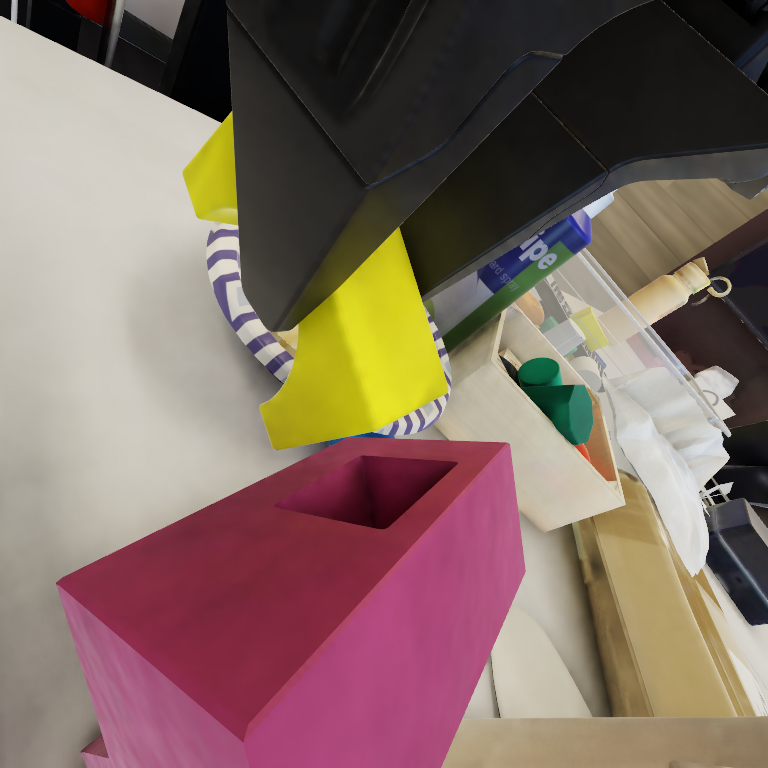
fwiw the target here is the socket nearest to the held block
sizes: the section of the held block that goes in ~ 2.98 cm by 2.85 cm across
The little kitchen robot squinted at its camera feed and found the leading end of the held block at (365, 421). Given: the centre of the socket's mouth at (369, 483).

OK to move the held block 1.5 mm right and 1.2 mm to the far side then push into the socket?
Not yet. That move goes the wrong way. Tilt the held block's rear end 8 degrees right and 6 degrees to the near side, pivoting on its leading end. Move the held block 1.5 mm left and 1.2 mm to the far side. Then guide it straight in.
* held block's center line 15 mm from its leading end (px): (344, 354)
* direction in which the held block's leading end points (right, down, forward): [0.30, 0.95, 0.03]
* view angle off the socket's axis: 68 degrees
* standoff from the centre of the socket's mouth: 14.4 mm
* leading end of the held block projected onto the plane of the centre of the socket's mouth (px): (376, 484)
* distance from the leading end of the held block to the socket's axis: 1.9 mm
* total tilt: 10 degrees
